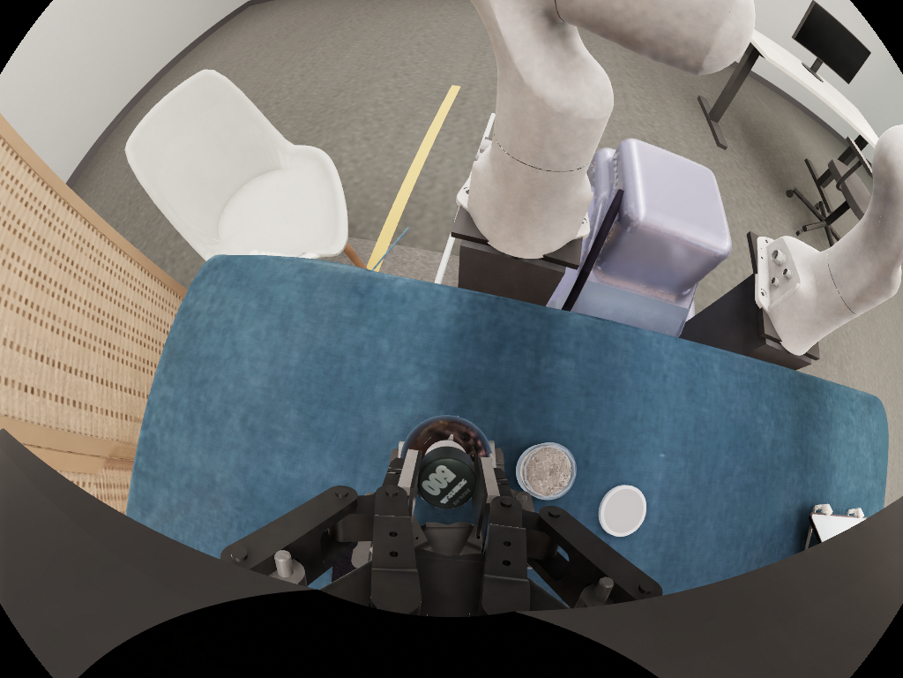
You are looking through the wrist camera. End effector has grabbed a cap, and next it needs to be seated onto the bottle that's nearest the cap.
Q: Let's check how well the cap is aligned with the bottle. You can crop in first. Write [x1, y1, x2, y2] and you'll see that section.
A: [380, 410, 490, 520]
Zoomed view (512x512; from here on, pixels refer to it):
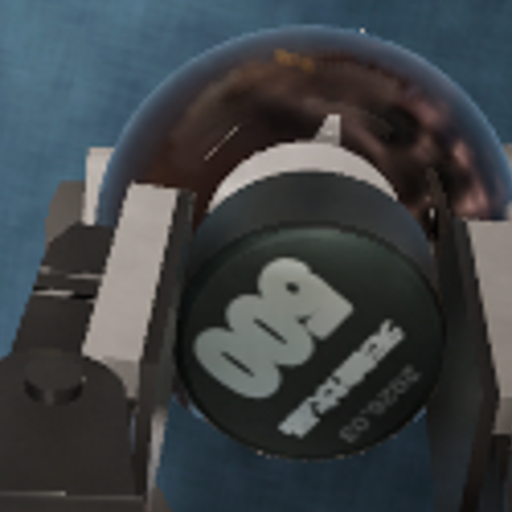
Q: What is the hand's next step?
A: Swing the cap's rear end 23° up in the image, pivoting on its leading end. Move the cap 0.6 mm left and 4.5 mm up in the image. Then push it straight on.
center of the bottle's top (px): (305, 243)
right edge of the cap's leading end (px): (437, 284)
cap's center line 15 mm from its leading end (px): (309, 347)
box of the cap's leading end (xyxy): [182, 168, 437, 394]
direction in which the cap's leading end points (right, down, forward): [-0.01, -0.08, 1.00]
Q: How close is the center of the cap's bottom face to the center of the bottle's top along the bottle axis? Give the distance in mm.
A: Hard to tell from nearly end-on: roughly 3 to 23 mm. A look from the side would settle it.
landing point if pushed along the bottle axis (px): (310, 282)
